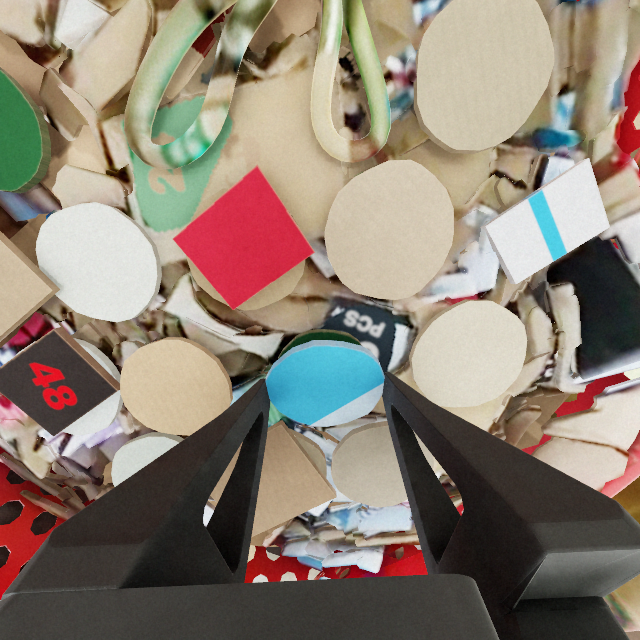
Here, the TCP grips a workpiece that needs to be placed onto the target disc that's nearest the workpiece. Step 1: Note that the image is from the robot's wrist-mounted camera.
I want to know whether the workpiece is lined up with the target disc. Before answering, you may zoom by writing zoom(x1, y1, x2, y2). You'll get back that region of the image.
zoom(240, 250, 450, 460)
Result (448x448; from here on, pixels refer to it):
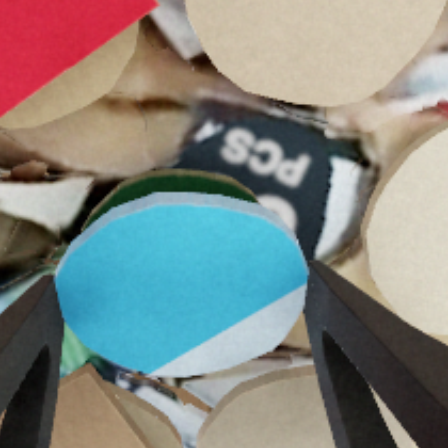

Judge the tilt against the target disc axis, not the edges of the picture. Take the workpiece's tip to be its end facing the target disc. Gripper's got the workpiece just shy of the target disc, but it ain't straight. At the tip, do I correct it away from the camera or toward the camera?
Away

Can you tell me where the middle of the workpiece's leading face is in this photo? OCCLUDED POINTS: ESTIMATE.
[182, 287]

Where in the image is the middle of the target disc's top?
[180, 272]

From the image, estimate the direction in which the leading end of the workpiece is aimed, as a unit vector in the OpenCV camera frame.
[-0.03, -0.52, 0.85]

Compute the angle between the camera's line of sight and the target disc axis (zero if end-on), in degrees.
29

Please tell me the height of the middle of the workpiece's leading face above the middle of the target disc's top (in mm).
8

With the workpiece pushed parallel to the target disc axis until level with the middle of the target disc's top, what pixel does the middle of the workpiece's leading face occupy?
[180, 270]
